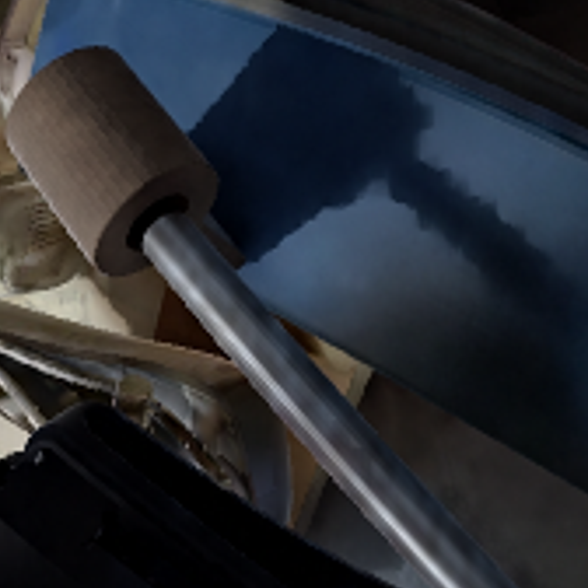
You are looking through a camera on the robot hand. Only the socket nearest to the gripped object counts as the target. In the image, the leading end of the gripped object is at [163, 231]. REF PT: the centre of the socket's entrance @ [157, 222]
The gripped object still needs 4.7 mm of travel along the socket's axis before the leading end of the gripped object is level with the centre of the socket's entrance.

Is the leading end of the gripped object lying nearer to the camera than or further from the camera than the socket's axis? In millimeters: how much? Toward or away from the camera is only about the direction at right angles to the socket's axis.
nearer, 2.8 mm
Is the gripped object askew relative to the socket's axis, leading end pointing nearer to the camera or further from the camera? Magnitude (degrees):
further, 9 degrees
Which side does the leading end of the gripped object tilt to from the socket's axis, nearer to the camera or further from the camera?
further
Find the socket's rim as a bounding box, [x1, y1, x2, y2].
[126, 193, 188, 250]
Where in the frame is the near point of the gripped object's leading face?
[154, 218]
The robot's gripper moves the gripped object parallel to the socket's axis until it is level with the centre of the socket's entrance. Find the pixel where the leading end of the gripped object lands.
[154, 218]
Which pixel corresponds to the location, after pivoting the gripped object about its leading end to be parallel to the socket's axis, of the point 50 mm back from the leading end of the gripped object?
[280, 376]
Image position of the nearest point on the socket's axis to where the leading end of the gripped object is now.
[167, 234]
